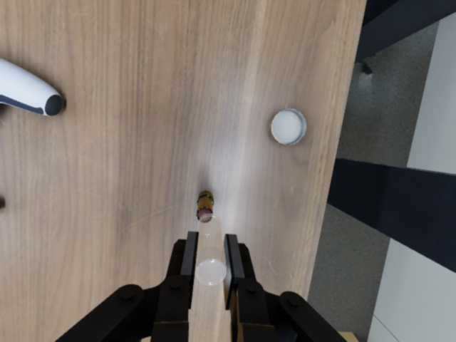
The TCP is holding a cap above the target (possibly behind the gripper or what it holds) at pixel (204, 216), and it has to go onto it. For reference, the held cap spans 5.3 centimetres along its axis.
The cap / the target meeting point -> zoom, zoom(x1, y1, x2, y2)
zoom(150, 170, 250, 270)
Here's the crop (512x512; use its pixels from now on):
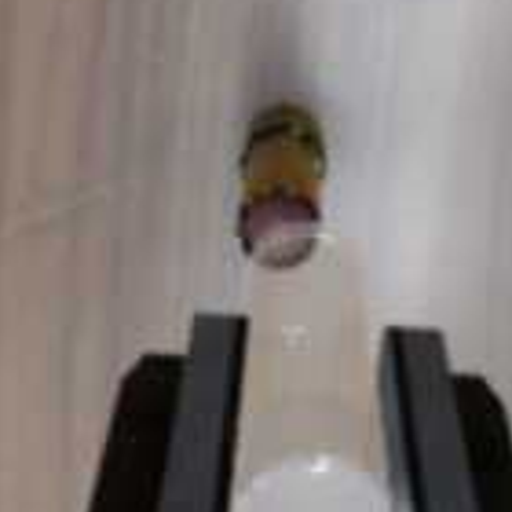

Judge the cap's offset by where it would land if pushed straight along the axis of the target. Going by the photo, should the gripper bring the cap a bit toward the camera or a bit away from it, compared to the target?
A bit away from the camera, 3 mm.

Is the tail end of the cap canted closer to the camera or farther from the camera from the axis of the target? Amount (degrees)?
Farther, 8°

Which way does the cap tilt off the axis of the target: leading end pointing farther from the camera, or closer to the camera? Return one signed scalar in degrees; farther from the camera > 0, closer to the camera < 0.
-8

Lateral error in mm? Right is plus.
4 mm

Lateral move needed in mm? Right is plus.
-4 mm
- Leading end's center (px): (304, 277)
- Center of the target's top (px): (278, 235)
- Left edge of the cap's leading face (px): (243, 277)
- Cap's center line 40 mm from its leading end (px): (309, 451)
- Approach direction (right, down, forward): [-0.08, -0.14, 0.99]
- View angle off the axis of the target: 19°
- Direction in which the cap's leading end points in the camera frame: [-0.09, -0.28, 0.96]
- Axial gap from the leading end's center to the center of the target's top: 27 mm
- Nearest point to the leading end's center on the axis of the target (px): (274, 295)
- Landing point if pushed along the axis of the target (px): (304, 219)
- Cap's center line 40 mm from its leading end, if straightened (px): (305, 407)
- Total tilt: 8°
